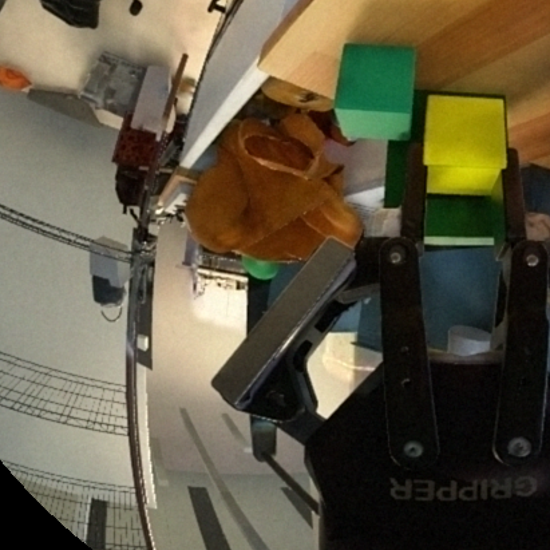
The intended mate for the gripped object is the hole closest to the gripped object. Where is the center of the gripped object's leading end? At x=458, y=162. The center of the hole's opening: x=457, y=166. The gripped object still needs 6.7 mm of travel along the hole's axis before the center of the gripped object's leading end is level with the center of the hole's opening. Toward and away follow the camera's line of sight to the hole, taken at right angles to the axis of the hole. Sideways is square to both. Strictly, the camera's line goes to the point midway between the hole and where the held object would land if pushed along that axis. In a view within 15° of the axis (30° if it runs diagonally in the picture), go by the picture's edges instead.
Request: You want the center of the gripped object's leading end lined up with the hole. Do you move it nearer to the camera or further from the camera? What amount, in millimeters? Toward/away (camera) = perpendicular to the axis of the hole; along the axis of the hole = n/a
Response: 0.7 mm further
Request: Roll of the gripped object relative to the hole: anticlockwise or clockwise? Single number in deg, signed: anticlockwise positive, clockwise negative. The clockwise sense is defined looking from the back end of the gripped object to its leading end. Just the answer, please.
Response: -2
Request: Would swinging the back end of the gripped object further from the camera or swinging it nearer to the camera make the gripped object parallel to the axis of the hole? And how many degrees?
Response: 4° nearer
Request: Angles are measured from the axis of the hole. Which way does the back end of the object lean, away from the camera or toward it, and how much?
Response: Away from the camera, 4 degrees.
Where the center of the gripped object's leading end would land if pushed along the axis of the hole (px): x=456, y=167
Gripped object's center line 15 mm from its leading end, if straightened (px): x=463, y=150
